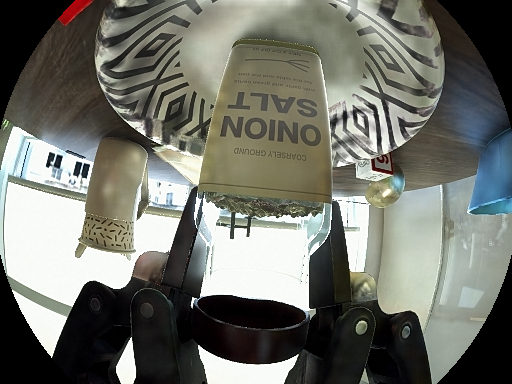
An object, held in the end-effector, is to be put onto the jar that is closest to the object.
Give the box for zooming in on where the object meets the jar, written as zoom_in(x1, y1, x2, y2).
zoom_in(160, 194, 350, 384)
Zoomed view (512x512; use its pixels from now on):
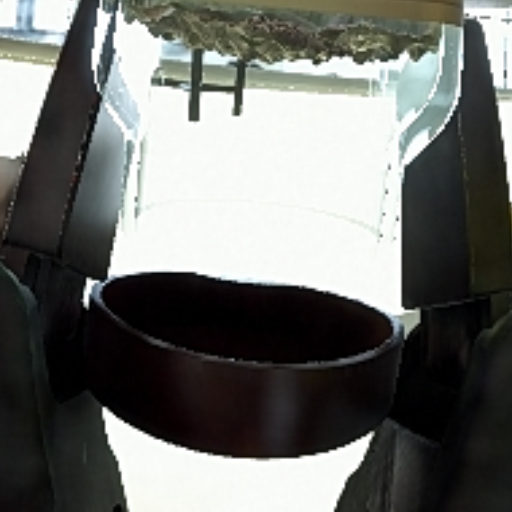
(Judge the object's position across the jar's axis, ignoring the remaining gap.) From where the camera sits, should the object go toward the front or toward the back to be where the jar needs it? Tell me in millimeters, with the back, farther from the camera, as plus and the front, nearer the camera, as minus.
+3 mm
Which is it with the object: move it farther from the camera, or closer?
Move it farther from the camera, 3 mm.
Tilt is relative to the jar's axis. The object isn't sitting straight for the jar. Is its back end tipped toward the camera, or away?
Toward
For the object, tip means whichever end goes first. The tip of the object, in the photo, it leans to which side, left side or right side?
right
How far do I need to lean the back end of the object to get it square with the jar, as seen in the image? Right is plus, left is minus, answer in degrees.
2°
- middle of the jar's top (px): (257, 231)
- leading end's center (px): (247, 308)
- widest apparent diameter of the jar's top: 275 px
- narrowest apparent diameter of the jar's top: 82 px
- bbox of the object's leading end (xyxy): [89, 269, 404, 368]
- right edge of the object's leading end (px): (399, 318)
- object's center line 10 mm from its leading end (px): (238, 369)
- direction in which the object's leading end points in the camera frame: [0.13, -0.93, 0.34]
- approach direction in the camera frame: [0.09, -0.98, 0.18]
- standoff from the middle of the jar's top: 11 mm
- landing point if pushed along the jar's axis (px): (255, 238)
